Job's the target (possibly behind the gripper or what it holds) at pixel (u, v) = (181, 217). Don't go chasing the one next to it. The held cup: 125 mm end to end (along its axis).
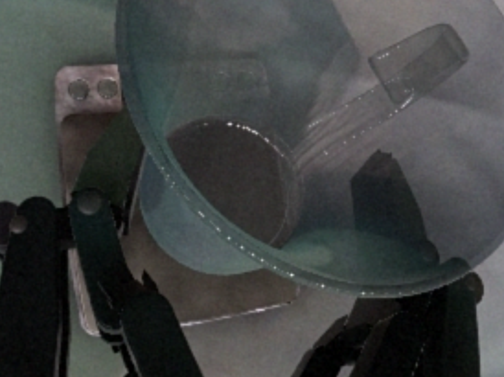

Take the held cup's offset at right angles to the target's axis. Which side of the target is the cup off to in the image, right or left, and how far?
Right, 15.7 mm
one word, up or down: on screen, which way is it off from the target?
up
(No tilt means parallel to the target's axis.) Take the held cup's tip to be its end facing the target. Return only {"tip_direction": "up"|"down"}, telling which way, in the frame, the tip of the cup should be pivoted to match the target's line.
{"tip_direction": "up"}
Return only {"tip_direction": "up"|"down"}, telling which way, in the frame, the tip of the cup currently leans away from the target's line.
{"tip_direction": "down"}
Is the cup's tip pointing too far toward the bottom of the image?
Yes
